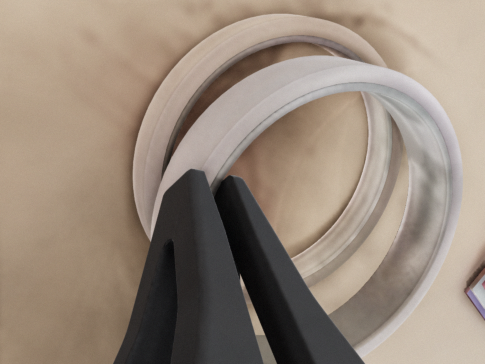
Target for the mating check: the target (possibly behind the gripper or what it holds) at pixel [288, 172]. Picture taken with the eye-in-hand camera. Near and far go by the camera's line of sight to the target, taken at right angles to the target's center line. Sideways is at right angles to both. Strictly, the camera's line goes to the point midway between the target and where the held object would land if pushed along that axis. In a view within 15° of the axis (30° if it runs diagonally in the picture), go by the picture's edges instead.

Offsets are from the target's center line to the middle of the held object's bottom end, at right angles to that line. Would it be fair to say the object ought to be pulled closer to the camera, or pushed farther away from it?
pulled
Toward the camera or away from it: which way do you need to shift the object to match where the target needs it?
Toward
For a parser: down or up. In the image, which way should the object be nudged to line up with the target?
up
